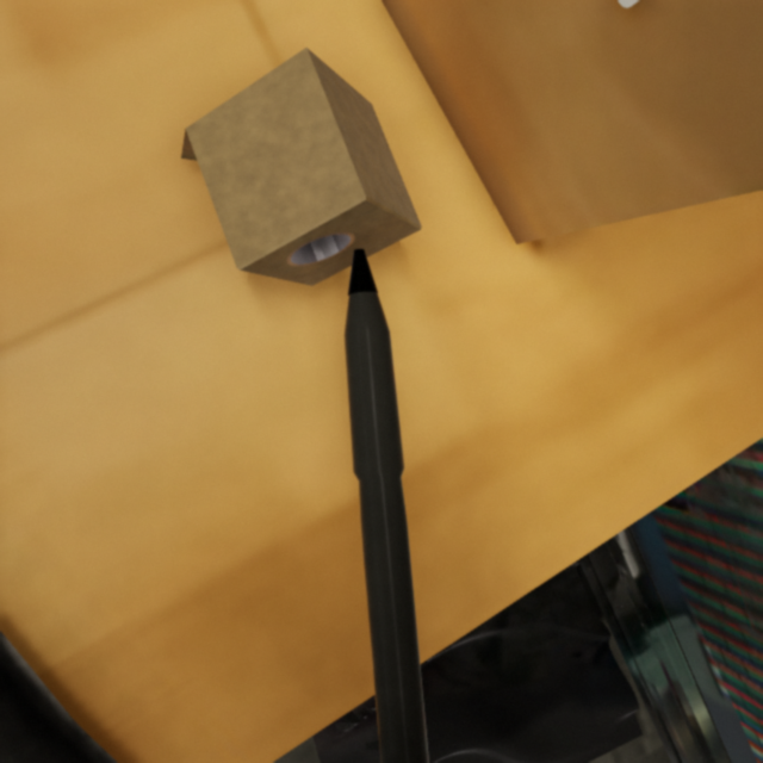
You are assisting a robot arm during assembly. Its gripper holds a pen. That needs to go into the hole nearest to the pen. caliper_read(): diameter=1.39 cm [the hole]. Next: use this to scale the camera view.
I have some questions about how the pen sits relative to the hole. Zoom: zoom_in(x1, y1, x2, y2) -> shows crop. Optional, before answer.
zoom_in(250, 120, 570, 440)
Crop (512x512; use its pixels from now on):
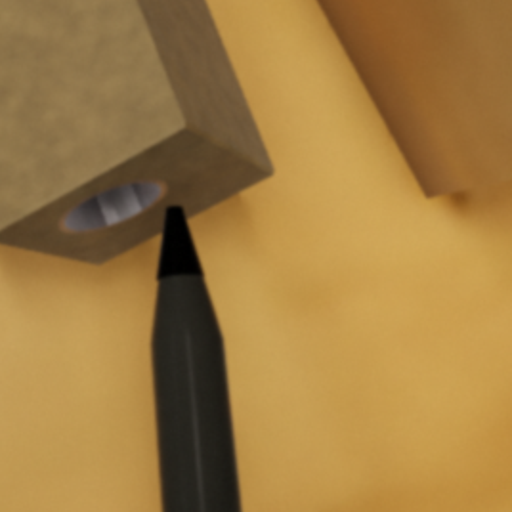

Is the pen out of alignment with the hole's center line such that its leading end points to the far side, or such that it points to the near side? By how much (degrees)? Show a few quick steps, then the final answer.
If it were straight, the pen would be seen about 73° from end-on
It's seen about 77° from end-on
Its rear end leans 77 - 73 = 4° to the far side, so its leading end points to the near side
So: Near side, 4°

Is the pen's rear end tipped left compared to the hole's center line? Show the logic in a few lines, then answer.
Leading end at (174,207)
30 mm back along its center line: (193,428)
If it were straight, that would be at (254,412)
The difference has a component of 62.6 px left
At about 7.51 px/mm, that's 62.6 / 7.51 = 8.3 mm
Its rear end leans asin(8.3 / 30) = 16° that way, so its leading end points right
So: Yes

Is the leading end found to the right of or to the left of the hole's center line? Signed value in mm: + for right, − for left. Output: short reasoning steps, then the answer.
Leading end at (174,207), hole at (113,207)
Gap along the axis ≈ 3.1 mm
Pushed straight in, it lands at (166,187)
Its miss has a component of 56.7 px right
Scale that way ≈ 7.38 px/mm
Offset = 56.7 / 7.38 = 7.7 mm
So: 7.7

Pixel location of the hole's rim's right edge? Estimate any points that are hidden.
(161,188)

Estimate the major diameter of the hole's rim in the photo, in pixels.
103 px

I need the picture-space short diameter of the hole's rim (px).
33 px

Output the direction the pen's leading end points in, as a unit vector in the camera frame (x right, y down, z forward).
[-0.09, -1.00, 0.04]

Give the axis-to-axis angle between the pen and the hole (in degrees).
17°
